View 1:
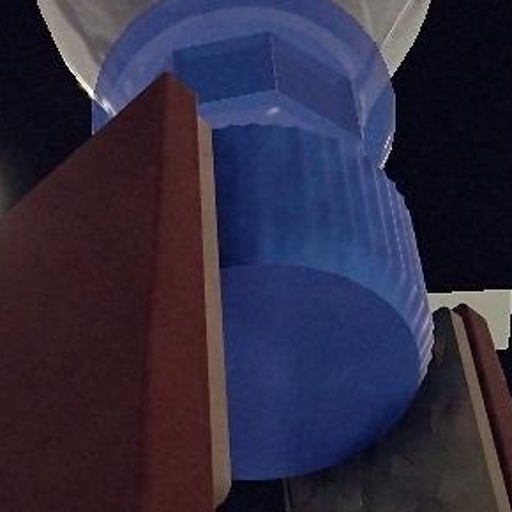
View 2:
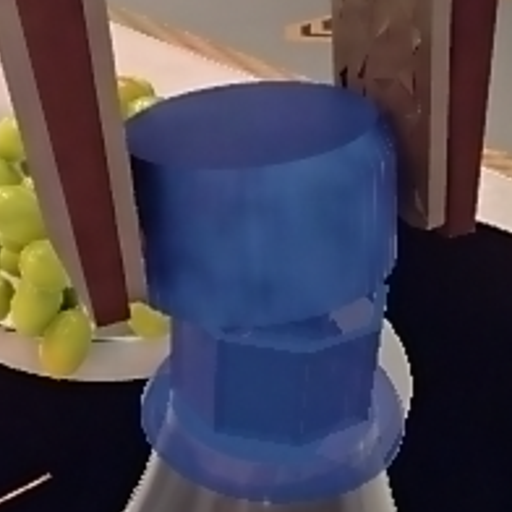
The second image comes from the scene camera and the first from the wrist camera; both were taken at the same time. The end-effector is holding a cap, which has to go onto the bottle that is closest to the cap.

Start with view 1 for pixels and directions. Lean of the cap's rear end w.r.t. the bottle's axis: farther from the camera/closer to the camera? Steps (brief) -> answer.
If it were straight, the cap would be seen about 35° from end-on
It's seen about 43° from end-on
Its rear end leans 43 - 35 = 8° farther from the camera, so its leading end points closer to the camera
Answer: farther
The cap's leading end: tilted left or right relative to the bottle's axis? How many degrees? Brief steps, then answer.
Leading end at (251, 252)
10 mm back along its center line: (256, 329)
If it were straight, that would be at (255, 317)
The difference has a component of 1.3 px right
At about 11.4 px/mm, that's 1.3 / 11.4 = 0.1 mm
Its rear end leans asin(0.1 / 10) = 1° that way, so its leading end points left
Answer: left, 1 deg
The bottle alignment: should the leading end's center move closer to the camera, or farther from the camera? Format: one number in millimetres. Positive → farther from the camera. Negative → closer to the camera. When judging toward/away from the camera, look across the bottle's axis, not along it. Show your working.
View 1: leading end at (251, 252), bottle at (248, 205)
View 2: leading end at (259, 258), bottle at (282, 291)
Let g be the gap along the axis, d the offset away from view 1's camera, and s the offset to the right in view 1
s ≈ 0.0 mm
In view 1 it looks 4.4 mm out along the axis: 0.54 g + 0.84 d = 4.4
In view 2 it looks 3.6 mm out along the axis: 0.86 g + 0.15 d - 0.48 s = 3.6
Solving: g = 3.7 mm, d = 2.9 mm
Answer: -2.9
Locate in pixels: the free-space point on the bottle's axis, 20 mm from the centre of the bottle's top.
(256, 336)
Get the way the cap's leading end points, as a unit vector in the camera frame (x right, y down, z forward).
[-0.05, -0.65, 0.76]
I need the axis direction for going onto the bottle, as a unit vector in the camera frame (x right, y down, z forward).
[-0.03, -0.54, 0.84]
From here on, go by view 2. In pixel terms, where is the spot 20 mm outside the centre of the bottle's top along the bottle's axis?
(295, 123)
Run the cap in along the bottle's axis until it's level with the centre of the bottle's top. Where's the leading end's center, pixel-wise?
(257, 286)
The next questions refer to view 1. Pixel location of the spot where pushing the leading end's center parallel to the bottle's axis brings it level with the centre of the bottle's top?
(250, 231)
